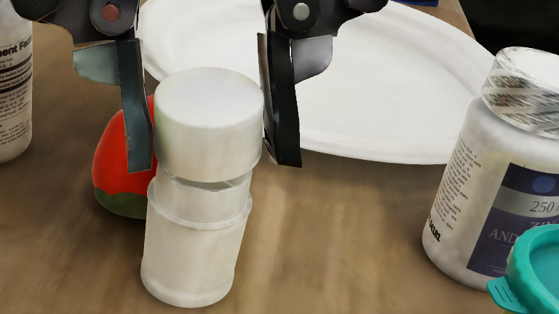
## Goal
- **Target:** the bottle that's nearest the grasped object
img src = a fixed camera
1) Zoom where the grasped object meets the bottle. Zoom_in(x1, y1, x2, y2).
zoom_in(120, 60, 300, 240)
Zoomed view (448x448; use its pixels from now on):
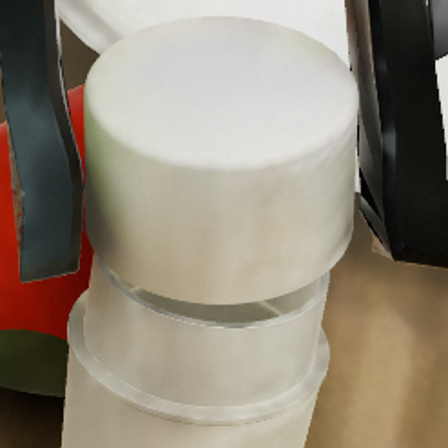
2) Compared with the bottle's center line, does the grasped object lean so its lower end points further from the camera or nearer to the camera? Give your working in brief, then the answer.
If it were straight, the grasped object would be seen about 59° from end-on
It's seen about 53° from end-on
Its top leans 59 - 53 = 6° nearer to the camera, so its lower end points further from the camera
So: Further
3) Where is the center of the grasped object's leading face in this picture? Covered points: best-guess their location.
(220, 218)
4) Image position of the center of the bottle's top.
(213, 256)
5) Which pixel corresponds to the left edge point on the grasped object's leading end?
(84, 210)
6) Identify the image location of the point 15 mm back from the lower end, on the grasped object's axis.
(221, 117)
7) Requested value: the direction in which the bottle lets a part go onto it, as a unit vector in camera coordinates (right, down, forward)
[-0.18, 0.84, 0.51]
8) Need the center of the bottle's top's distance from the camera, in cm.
22.0 cm
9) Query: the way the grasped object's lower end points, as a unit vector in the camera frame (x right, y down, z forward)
[-0.07, 0.79, 0.61]
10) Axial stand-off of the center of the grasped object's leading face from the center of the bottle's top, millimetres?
5.3 mm
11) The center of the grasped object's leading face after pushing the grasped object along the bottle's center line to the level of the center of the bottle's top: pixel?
(214, 254)
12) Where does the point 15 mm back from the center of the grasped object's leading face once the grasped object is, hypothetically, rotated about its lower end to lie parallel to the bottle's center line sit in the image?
(236, 111)
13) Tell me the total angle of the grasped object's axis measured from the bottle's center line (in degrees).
9
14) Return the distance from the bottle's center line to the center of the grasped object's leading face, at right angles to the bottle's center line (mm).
0.4
